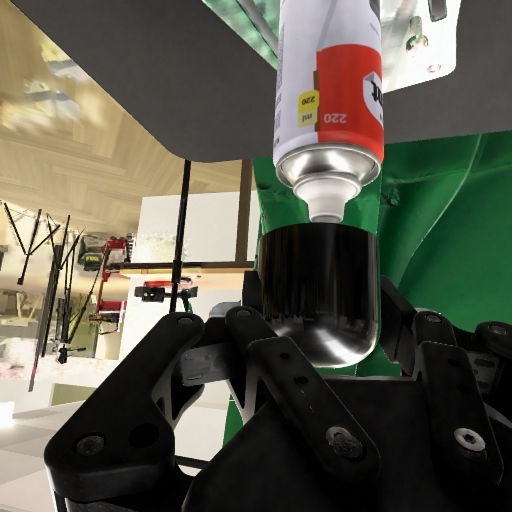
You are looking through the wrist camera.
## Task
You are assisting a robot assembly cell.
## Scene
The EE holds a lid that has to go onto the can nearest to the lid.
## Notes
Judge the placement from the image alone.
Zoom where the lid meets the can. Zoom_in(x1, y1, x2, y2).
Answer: zoom_in(200, 180, 420, 400)
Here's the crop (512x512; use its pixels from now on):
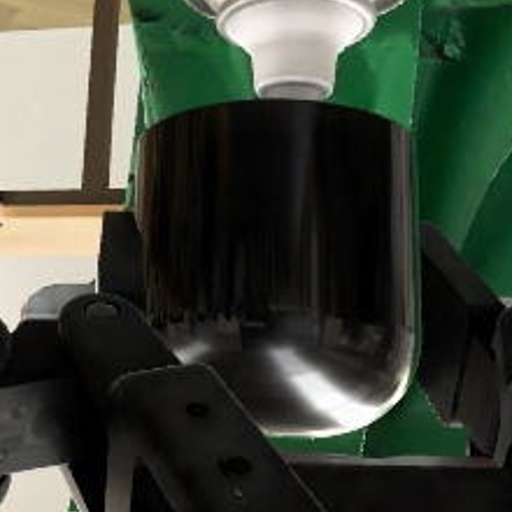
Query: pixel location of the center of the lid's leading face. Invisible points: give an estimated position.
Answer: [273, 152]
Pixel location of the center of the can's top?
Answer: [293, 94]
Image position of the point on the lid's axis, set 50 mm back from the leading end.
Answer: [270, 417]
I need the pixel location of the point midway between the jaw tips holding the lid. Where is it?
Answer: [259, 252]
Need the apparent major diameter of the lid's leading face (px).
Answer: 280 px
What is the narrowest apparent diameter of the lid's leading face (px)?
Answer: 95 px
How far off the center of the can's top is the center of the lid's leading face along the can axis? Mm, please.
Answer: 13.2 mm
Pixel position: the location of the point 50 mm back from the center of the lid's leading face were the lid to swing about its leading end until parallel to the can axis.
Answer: [268, 417]
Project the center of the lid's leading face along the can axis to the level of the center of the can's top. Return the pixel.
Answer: [274, 88]
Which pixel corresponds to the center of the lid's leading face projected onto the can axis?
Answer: [292, 157]
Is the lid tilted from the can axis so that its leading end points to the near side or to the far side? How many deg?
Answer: far side, 5 degrees
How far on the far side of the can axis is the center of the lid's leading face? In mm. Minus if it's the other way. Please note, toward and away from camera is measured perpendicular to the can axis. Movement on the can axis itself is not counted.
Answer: -3.6
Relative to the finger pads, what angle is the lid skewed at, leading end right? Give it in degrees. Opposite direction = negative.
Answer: +2
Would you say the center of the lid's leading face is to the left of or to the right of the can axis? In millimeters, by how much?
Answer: left, 3.8 mm
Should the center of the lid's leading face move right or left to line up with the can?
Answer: right
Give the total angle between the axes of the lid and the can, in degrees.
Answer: 5 degrees
